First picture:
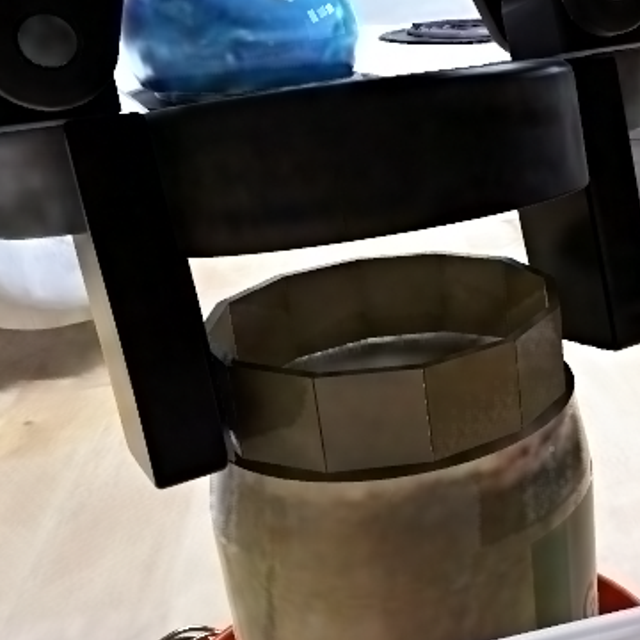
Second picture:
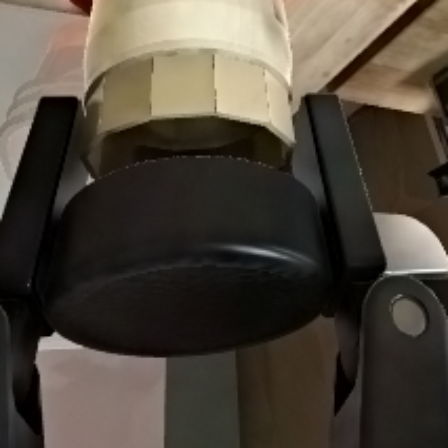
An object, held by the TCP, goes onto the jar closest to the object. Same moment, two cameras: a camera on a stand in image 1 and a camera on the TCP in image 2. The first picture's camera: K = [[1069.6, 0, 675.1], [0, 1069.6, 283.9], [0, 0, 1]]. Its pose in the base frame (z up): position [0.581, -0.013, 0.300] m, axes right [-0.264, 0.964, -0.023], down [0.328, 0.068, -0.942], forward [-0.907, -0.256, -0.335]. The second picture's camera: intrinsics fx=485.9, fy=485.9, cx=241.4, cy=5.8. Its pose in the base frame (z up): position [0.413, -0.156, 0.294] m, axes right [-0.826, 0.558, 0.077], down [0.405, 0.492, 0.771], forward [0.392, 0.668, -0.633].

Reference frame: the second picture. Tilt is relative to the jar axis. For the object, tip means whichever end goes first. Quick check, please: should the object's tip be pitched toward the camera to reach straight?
Yes

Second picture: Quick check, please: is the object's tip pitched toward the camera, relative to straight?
No

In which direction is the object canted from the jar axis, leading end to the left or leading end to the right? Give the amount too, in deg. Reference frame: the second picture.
1 deg right

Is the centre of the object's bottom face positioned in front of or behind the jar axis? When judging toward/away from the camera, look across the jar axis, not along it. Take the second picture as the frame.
Behind

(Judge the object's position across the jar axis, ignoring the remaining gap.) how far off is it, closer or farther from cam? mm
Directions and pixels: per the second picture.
farther, 2.3 mm
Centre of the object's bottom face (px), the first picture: [384, 217]
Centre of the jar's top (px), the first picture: [386, 304]
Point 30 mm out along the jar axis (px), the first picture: [356, 54]
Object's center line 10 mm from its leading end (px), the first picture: [367, 132]
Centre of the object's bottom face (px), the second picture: [192, 224]
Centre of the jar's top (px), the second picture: [190, 162]
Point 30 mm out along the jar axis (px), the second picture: [192, 340]
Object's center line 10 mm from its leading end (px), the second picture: [192, 281]
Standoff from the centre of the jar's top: 11.4 mm
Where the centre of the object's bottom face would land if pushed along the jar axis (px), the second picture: [191, 166]
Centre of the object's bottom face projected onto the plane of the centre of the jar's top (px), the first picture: [395, 309]
